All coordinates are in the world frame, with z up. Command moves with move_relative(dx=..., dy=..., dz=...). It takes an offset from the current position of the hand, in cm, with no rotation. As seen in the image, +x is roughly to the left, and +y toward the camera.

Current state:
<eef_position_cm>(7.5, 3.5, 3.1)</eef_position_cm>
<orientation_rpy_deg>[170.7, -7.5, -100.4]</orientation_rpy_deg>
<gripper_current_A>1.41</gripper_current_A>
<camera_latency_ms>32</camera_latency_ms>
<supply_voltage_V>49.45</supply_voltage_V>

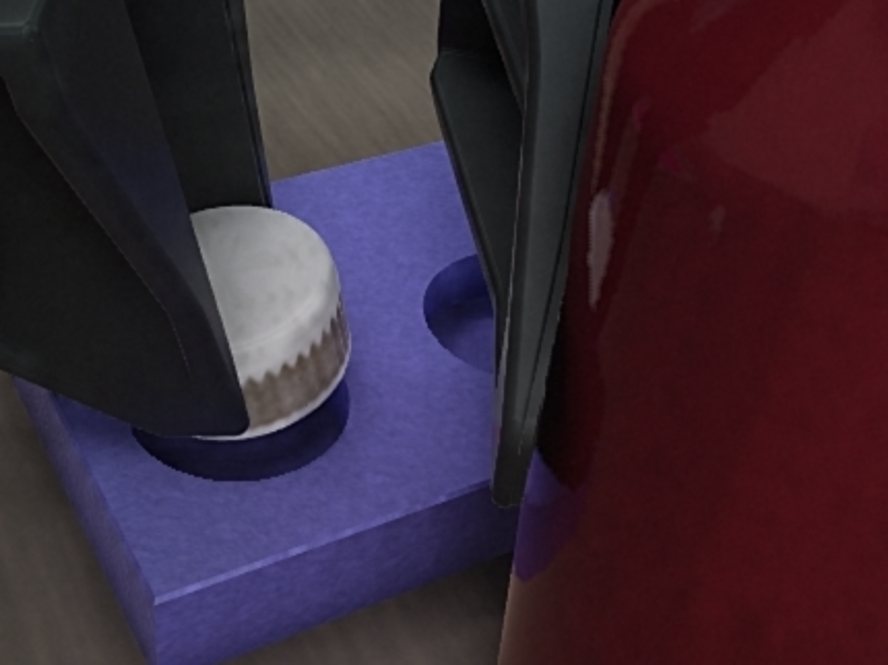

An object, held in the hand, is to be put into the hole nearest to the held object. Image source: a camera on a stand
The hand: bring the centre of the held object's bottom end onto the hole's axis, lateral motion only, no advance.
move_relative(dx=0.0, dy=0.2, dz=0.0)
